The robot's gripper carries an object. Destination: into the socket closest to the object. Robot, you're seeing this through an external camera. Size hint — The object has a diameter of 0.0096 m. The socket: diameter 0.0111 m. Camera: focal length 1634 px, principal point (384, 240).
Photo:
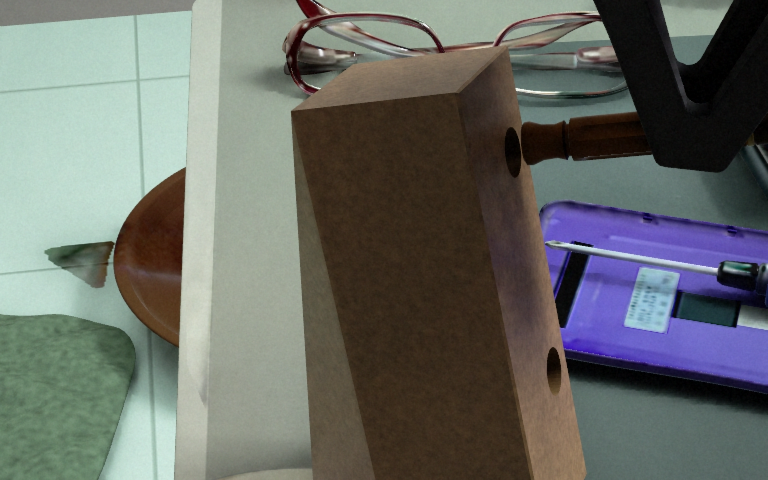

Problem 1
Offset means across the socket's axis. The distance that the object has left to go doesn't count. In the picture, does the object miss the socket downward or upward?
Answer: It misses upward in the picture.
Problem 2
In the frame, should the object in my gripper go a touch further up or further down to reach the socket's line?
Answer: down
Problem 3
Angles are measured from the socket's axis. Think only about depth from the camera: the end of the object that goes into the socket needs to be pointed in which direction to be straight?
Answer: Away from the camera
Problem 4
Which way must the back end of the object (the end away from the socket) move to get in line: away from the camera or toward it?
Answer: Toward it
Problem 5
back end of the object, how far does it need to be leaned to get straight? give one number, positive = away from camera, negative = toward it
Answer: -7.3°
